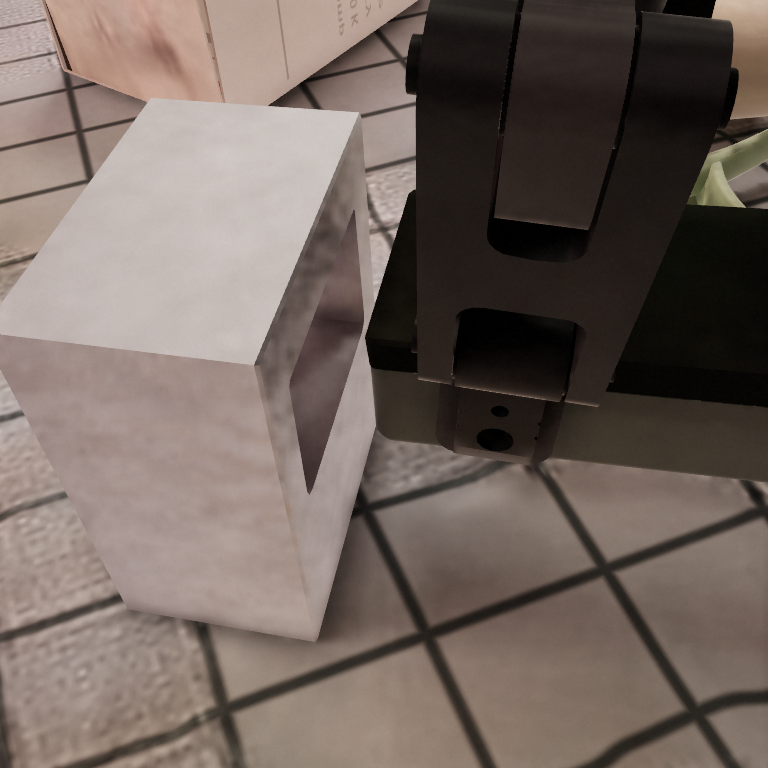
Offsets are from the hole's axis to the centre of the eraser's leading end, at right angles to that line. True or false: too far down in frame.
False

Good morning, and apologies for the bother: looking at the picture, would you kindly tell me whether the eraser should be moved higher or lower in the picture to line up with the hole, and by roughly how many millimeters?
Lower, by 10 mm

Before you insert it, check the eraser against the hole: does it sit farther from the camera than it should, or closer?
Farther

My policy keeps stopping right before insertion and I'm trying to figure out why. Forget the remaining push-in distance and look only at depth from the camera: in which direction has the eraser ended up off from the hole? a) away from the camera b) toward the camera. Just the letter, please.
a
